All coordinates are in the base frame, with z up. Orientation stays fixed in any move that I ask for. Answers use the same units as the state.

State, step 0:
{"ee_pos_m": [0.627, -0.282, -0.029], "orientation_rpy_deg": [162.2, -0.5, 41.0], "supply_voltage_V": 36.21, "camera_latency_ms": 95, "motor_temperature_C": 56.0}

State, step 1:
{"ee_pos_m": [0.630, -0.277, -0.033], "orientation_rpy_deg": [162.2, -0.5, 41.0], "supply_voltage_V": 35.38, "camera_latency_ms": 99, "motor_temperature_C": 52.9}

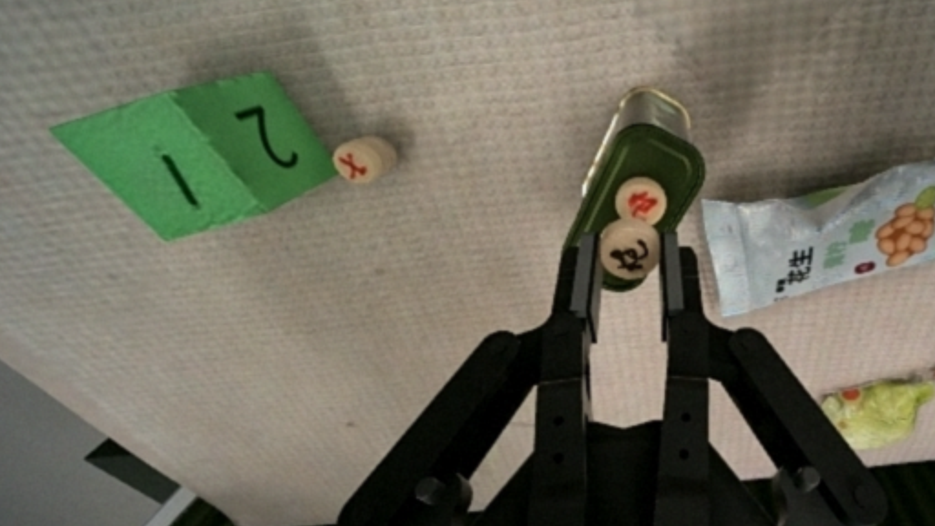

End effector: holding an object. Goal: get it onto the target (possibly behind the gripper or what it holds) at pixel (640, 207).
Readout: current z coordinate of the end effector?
-0.033
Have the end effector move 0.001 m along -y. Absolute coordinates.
[0.630, -0.278, -0.033]
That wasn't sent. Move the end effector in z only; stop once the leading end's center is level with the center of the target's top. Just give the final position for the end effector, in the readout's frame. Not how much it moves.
[0.630, -0.277, -0.071]
